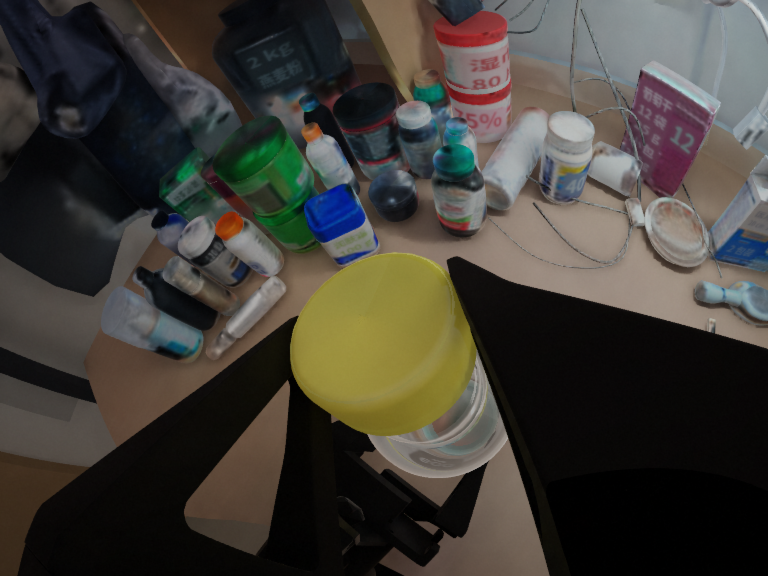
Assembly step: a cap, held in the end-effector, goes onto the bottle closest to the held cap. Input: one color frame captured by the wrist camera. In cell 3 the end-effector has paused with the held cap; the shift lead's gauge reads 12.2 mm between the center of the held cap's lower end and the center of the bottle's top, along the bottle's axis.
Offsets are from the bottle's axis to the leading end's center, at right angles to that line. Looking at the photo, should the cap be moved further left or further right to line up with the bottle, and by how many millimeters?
Further right, 2.4 mm

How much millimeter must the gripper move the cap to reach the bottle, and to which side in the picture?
2.4 mm to the right

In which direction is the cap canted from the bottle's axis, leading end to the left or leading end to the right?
right

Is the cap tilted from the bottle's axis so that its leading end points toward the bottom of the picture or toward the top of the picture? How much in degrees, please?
17° down

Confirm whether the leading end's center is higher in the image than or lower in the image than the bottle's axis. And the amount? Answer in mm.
3.4 mm higher

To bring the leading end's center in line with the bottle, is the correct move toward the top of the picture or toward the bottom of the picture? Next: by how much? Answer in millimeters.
3.4 mm down

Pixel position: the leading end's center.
(395, 358)

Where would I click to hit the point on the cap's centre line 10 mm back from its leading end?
(379, 337)

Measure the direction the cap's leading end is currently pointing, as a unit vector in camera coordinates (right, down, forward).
[0.39, 0.63, 0.67]

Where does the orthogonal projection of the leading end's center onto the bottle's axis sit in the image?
(405, 370)

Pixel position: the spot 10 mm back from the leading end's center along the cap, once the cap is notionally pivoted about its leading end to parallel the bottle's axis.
(384, 348)

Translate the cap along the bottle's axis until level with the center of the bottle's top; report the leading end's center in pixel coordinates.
(406, 367)
